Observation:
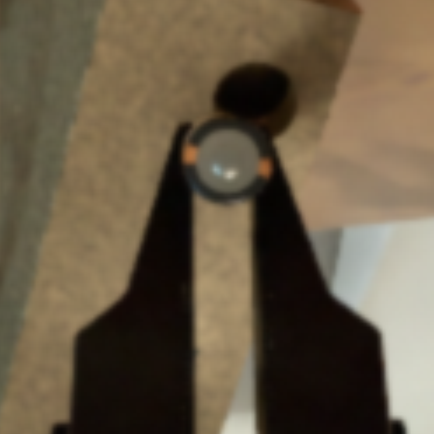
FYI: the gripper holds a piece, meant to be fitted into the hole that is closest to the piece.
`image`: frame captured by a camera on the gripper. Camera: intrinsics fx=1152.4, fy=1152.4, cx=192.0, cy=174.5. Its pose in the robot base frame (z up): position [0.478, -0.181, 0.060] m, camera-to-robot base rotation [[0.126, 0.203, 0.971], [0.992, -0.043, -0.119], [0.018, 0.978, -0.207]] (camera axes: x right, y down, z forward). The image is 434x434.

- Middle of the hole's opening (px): (255, 103)
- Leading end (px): (215, 146)
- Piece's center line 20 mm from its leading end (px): (220, 152)
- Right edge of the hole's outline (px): (297, 95)
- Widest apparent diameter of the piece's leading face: 68 px
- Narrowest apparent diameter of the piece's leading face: 67 px
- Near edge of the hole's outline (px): (247, 63)
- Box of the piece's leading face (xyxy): [181, 112, 249, 180]
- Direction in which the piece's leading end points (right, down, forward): [-0.01, -0.06, 1.00]
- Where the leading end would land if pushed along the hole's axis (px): (215, 140)

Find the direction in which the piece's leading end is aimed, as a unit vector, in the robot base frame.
[0.95, -0.13, -0.27]

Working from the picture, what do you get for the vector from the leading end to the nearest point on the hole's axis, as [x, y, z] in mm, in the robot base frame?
[-2.3, 6.5, -4.9]

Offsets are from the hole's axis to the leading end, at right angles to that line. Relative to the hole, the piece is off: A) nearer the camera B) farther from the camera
B

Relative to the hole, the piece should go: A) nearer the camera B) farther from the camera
A

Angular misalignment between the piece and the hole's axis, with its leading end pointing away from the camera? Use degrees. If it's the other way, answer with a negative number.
17

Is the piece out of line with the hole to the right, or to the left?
left

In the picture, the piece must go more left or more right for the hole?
More right
